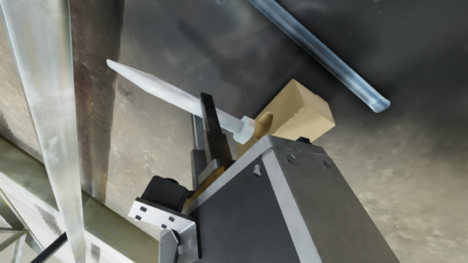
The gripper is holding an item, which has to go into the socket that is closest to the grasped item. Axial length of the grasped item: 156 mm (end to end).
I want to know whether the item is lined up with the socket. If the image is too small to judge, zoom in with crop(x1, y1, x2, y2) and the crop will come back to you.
crop(120, 50, 280, 210)
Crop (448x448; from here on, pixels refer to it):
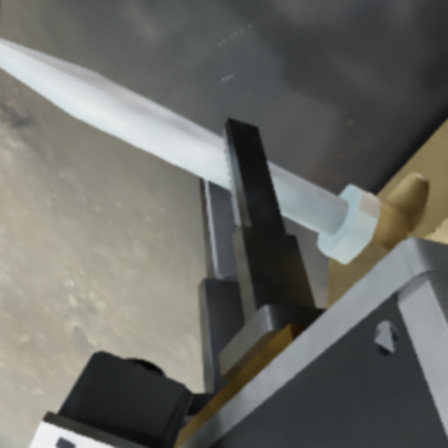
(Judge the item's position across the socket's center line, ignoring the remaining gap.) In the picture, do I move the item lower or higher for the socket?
Move it higher in the picture.
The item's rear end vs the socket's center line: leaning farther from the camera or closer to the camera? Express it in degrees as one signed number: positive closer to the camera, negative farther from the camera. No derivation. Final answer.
1
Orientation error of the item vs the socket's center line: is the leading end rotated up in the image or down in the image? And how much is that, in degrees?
up, 1 deg
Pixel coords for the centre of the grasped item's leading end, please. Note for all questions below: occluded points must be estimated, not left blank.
(360, 230)
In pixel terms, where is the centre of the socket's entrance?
(399, 211)
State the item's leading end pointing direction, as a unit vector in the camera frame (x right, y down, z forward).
[0.85, 0.41, 0.33]
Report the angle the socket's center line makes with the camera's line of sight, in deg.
64 deg
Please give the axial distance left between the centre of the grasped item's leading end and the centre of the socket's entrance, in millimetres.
12.3 mm
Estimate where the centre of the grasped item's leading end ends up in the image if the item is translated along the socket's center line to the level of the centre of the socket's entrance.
(382, 241)
